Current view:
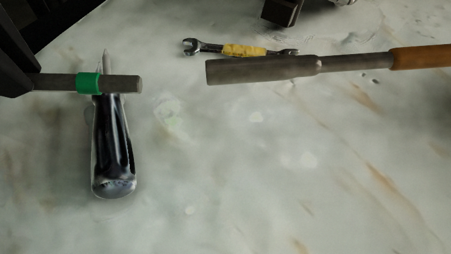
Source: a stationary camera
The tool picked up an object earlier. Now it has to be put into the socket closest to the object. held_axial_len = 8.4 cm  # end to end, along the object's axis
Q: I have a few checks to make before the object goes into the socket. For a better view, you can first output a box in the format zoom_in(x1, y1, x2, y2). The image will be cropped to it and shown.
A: zoom_in(80, 10, 260, 190)
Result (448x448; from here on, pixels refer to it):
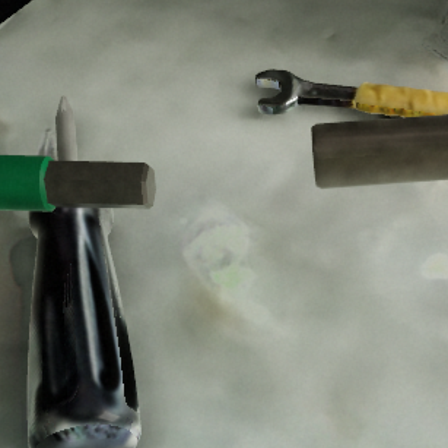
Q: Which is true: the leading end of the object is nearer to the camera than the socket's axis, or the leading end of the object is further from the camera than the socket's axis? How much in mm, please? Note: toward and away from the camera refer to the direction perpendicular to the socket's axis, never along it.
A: Hard to tell from this view: probably between 23.0 mm nearer and 5.0 mm further. A closer look or another angle would help.
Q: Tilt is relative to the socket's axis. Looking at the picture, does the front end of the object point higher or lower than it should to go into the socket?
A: lower
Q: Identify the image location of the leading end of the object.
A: (151, 186)
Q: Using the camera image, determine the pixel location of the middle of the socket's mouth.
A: (314, 157)
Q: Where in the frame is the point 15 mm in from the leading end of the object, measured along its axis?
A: (71, 184)
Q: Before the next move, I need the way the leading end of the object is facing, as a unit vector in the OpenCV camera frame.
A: [1.00, 0.02, 0.03]
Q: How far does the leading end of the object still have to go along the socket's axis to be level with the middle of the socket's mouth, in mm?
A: 31.1 mm
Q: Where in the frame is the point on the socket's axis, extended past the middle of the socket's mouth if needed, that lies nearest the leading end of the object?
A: (152, 169)
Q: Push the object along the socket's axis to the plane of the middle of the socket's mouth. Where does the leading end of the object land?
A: (315, 173)
